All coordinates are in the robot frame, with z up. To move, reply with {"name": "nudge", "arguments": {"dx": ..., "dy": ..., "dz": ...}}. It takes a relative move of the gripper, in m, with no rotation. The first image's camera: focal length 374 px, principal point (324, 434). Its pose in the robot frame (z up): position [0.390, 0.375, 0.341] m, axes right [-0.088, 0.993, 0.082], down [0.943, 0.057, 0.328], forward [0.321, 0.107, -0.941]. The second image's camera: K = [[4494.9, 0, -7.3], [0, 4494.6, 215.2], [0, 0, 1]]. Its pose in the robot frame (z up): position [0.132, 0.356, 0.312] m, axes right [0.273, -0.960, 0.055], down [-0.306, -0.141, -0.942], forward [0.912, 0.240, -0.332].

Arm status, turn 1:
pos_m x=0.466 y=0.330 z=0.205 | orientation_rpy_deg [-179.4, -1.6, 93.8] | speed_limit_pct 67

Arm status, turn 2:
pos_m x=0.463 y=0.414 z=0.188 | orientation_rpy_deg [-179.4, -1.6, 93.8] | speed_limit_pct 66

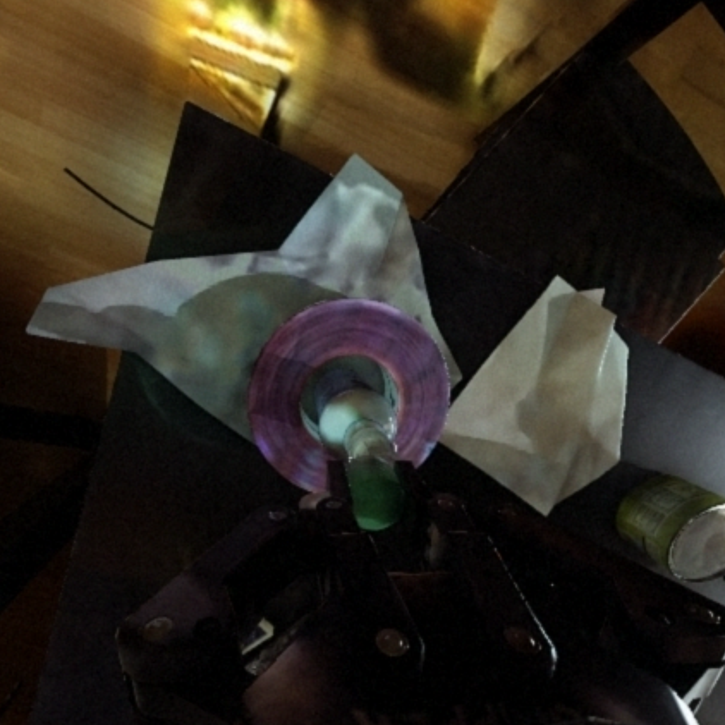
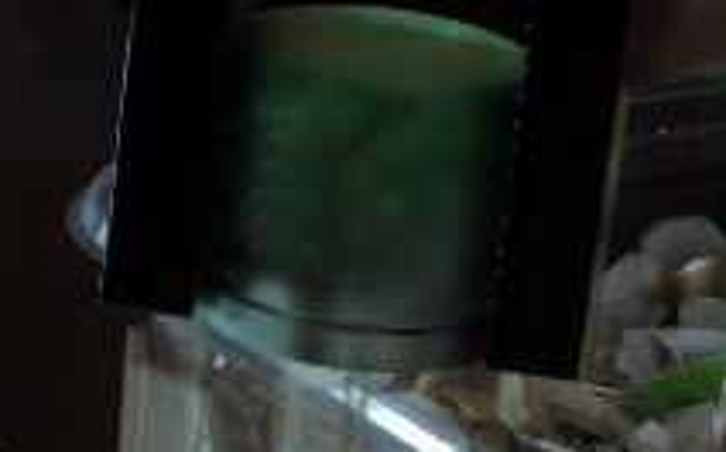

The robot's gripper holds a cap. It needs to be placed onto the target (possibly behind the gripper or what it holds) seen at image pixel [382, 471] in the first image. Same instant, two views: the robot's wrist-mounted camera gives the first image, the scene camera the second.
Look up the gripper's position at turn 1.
x=0.466 y=0.330 z=0.205

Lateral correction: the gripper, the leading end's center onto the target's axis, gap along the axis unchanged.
{"name": "nudge", "arguments": {"dx": -0.003, "dy": 0.008, "dz": 0.000}}
